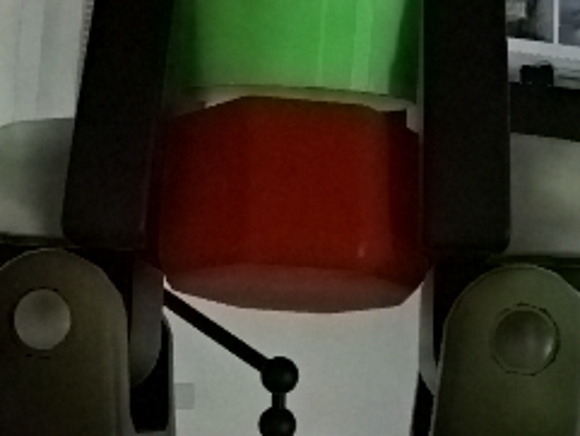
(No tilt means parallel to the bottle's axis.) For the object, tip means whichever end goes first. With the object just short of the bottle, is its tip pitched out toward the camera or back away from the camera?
Back away from the camera
